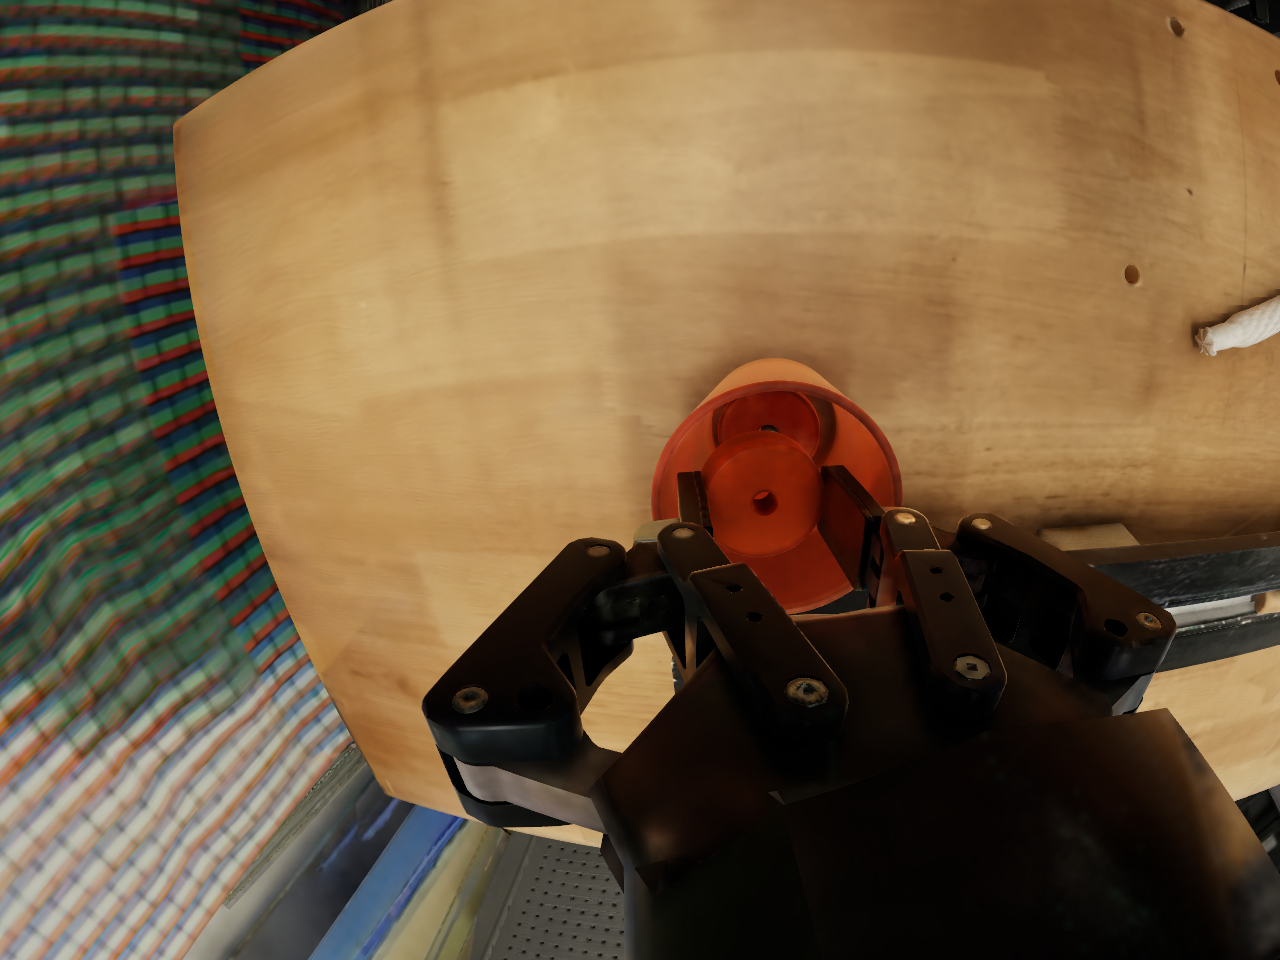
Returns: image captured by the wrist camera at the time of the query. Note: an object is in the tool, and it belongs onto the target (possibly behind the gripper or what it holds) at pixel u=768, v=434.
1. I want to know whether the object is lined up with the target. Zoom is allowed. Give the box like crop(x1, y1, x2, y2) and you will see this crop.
crop(620, 340, 890, 610)
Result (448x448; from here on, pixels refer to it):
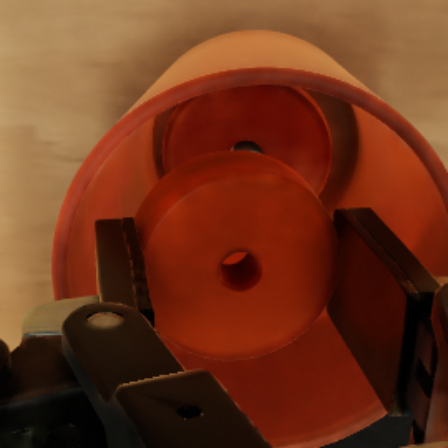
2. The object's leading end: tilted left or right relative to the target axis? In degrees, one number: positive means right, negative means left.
-12.2
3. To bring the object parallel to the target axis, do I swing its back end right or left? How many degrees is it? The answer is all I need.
12.2° left
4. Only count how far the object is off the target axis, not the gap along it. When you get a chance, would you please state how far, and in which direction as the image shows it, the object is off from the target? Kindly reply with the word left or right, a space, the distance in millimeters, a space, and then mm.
left 3 mm
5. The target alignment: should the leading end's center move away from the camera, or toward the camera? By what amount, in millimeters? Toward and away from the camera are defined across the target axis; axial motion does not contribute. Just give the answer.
4 mm toward
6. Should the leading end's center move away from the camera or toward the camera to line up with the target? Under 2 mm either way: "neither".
Toward
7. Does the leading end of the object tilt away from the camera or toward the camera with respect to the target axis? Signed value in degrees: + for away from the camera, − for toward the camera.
1.8
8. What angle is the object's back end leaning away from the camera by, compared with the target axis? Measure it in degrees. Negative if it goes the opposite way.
-1.8
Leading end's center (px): [229, 246]
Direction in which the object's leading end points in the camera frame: [0.00, -0.38, 0.93]
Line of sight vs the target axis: 19.6°
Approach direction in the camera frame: [0.21, -0.41, 0.89]
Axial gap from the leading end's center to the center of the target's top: 37 mm
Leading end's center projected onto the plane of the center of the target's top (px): [232, 174]
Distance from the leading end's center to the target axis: 5 mm
